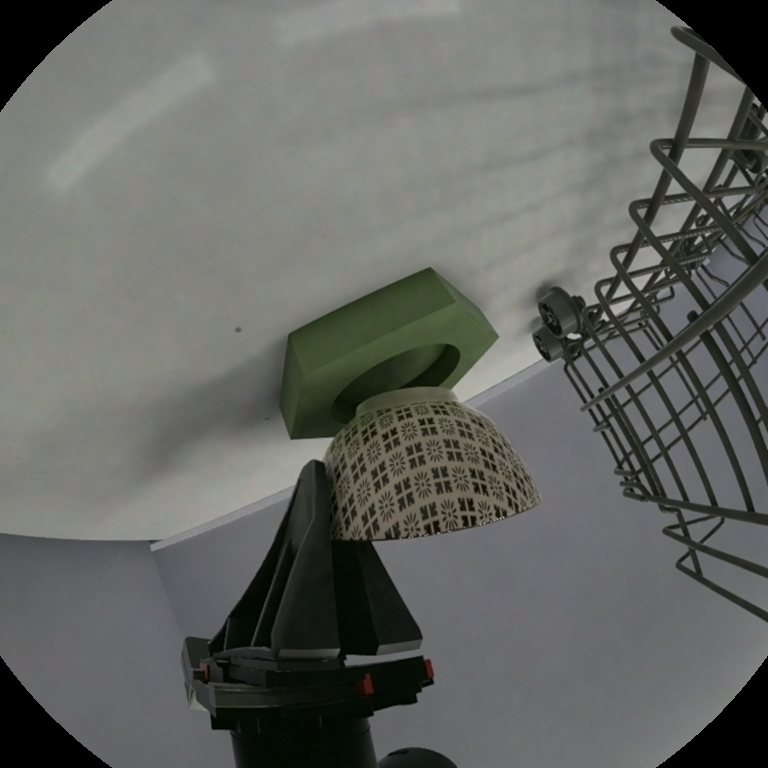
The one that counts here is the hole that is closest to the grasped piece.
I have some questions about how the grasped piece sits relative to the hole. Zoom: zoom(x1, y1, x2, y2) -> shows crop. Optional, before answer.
zoom(280, 280, 560, 560)
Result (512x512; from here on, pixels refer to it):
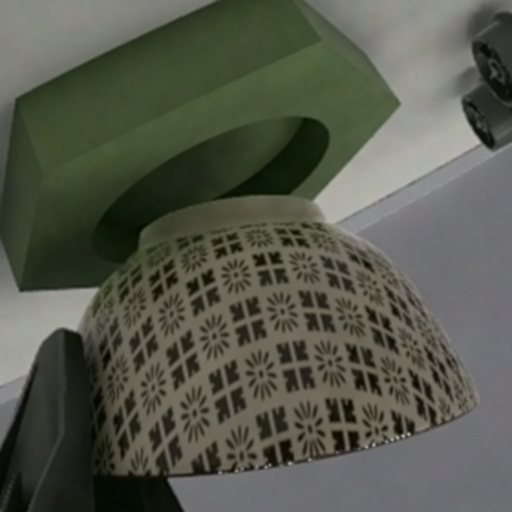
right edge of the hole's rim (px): [330, 138]
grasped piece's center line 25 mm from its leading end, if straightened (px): [271, 301]
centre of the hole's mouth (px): [215, 198]
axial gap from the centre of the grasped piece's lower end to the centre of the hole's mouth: 10 mm
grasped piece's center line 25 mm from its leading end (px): [244, 310]

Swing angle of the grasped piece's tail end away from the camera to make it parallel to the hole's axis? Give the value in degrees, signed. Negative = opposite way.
-1

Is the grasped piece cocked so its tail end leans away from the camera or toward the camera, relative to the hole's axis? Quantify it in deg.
1° away
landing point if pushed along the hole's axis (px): [217, 197]
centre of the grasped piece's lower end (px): [231, 225]
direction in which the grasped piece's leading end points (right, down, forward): [-0.12, -0.94, 0.33]

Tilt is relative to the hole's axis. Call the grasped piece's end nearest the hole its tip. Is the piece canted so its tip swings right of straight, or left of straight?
Right

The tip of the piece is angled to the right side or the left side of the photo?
It is angled to the right side.
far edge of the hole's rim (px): [232, 231]
